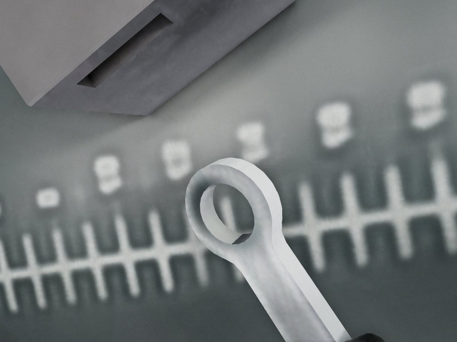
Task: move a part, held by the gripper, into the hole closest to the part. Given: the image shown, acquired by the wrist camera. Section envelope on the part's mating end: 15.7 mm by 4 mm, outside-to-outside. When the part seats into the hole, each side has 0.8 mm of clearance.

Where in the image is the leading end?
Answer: (205, 167)
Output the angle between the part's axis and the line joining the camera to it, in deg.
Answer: 85°
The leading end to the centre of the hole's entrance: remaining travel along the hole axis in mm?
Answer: 22 mm
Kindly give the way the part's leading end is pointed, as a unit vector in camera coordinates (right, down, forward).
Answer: [-0.55, -0.83, 0.05]
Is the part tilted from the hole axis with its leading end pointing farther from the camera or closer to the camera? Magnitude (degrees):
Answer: farther, 1°
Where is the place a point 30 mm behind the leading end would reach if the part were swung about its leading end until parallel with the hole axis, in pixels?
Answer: (310, 320)
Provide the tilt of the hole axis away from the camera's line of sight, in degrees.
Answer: 67°
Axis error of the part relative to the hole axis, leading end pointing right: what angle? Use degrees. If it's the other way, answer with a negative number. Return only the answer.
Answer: +1
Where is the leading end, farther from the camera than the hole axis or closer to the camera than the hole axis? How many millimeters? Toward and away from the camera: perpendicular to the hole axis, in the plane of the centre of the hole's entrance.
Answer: farther, 3 mm
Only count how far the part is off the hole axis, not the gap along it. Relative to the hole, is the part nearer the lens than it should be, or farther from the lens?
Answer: Farther
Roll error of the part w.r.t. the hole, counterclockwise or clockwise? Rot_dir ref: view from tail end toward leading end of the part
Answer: counterclockwise
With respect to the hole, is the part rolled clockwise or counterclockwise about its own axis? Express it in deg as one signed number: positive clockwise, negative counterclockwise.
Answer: -21
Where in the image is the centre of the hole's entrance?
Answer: (125, 53)
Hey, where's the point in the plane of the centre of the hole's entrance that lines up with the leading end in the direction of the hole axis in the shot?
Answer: (130, 58)
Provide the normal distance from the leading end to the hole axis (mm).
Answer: 3 mm
